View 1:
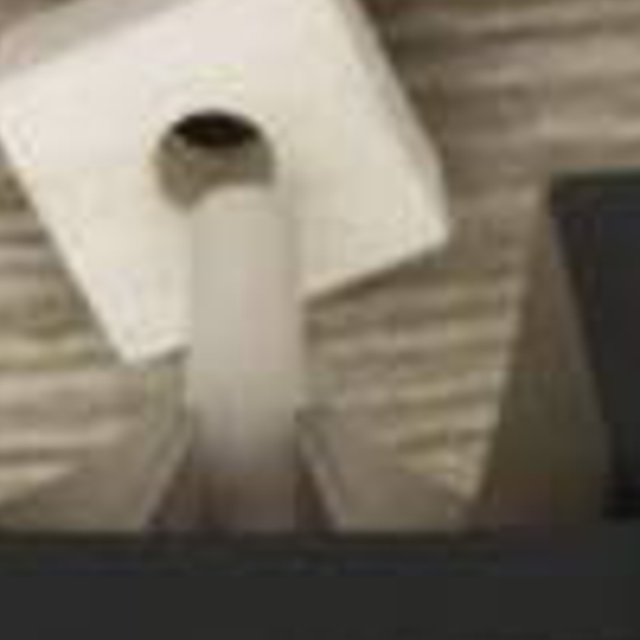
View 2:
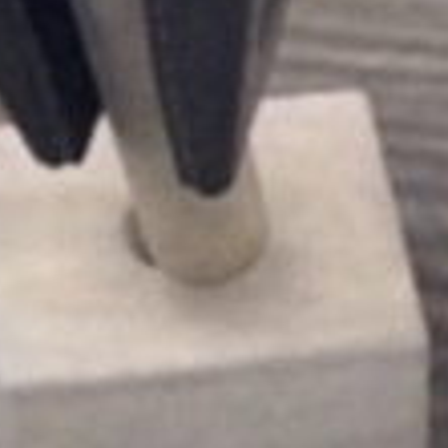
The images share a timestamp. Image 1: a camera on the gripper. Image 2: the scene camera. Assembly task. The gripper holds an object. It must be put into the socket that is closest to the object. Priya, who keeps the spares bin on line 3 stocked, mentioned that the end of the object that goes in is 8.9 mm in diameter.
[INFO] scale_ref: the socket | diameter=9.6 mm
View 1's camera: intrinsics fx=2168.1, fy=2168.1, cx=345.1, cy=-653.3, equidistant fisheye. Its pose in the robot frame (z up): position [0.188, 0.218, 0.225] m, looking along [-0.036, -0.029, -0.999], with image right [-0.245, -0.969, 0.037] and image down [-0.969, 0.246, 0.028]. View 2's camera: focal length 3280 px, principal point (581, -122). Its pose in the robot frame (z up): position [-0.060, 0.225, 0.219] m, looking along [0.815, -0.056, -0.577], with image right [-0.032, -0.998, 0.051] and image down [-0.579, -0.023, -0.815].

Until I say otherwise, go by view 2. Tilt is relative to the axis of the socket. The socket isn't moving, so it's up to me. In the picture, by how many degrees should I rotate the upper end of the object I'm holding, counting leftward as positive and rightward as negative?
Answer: -7°
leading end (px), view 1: (244, 217)
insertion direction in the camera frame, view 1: [-0.04, -0.03, 1.00]
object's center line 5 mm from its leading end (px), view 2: (200, 202)
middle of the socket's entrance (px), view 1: (214, 167)
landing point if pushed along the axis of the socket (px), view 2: (210, 261)

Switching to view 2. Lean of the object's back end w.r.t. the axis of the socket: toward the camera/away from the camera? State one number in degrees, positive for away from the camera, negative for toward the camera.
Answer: -20

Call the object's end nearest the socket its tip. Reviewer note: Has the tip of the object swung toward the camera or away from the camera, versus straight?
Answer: The tip has swung 20° away from the camera.
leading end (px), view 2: (209, 235)
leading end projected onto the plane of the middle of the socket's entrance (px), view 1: (245, 205)

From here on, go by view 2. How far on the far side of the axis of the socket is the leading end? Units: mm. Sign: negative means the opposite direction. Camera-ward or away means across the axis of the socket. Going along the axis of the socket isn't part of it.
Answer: -4.1

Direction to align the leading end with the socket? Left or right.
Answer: left

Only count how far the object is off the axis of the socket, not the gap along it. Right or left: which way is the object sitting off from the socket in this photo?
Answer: right
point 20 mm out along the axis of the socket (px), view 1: (209, 272)
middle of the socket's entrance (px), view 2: (192, 224)
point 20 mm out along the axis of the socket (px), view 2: (187, 5)
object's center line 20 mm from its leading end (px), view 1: (243, 405)
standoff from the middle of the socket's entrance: 2.4 mm
